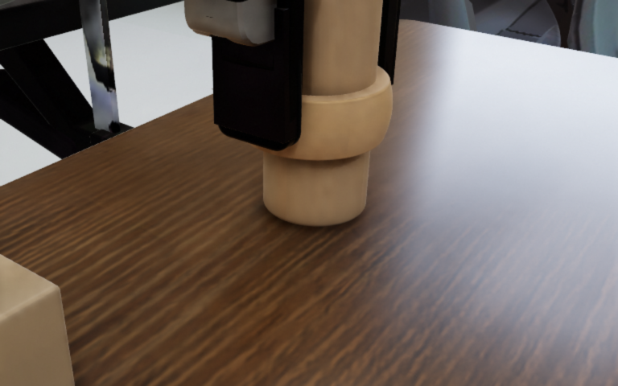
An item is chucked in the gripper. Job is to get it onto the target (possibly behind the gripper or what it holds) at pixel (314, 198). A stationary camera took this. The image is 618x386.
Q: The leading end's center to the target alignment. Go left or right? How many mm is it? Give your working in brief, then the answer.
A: Leading end at (310, 129), target at (314, 198)
Gap along the axis ≈ 21.5 mm
Pushed straight on, it lands at (308, 198)
Its miss has a component of 6.7 px left
Scale that way ≈ 3.5 px/mm
Offset = 6.7 / 3.5 = 1.9 mm
=> Right, 1.9 mm
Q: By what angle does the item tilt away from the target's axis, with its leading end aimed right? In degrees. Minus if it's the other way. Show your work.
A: Leading end at (310, 129)
10 mm back along its center line: (312, 94)
If it were straight, that would be at (312, 94)
The difference has a component of 0.3 px right
At about 3.77 px/mm, that's 0.3 / 3.77 = 0.1 mm
Its top leans asin(0.1 / 10) = 1° that way, so its leading end points left
=> -1
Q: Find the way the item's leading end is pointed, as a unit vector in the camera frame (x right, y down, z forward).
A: [-0.04, 0.88, 0.48]
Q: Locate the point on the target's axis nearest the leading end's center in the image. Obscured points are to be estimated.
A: (317, 129)
